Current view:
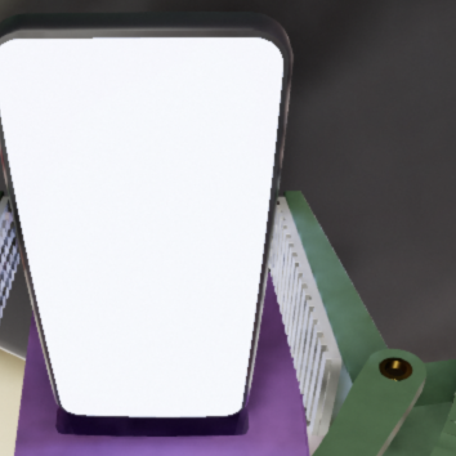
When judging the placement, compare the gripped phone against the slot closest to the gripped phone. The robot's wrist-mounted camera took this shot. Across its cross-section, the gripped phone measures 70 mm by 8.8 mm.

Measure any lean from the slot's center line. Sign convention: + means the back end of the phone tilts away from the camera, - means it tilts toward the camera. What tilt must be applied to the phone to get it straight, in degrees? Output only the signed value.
-8
